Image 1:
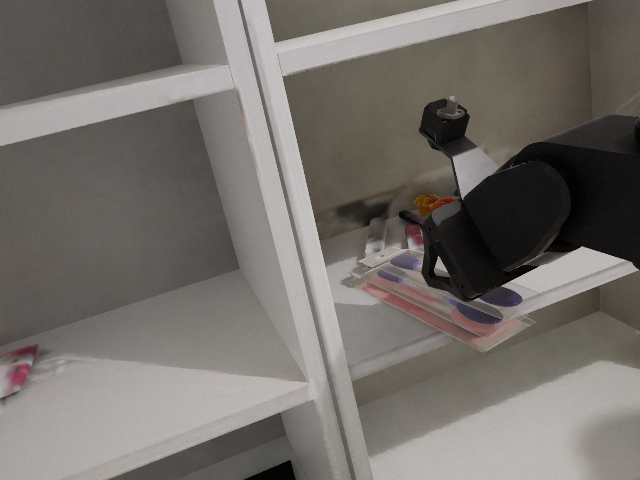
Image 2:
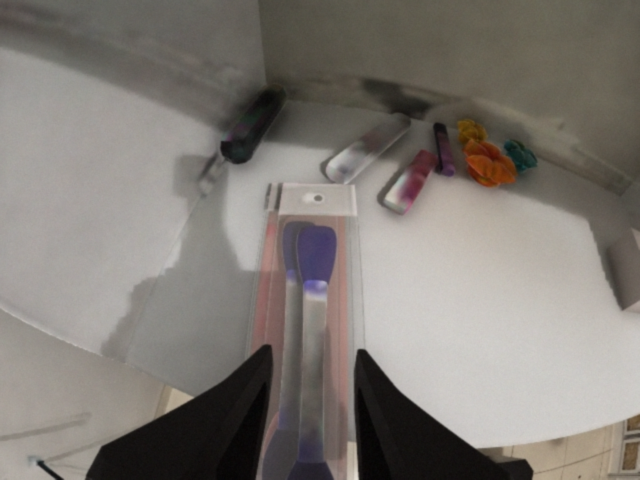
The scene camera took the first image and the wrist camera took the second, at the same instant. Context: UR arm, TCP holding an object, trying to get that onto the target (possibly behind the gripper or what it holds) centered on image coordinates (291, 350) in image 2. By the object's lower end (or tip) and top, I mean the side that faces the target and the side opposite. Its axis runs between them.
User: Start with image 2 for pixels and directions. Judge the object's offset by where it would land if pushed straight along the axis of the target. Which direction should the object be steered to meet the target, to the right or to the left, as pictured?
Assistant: It should be steered to the left.
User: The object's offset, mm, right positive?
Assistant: 9.8 mm
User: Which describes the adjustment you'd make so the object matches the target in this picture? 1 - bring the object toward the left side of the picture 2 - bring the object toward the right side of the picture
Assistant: 1
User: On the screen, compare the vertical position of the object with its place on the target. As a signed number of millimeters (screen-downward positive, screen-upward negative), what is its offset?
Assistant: -2.1 mm
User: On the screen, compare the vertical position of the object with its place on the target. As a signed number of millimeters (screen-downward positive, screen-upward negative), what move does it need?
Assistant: +2.1 mm
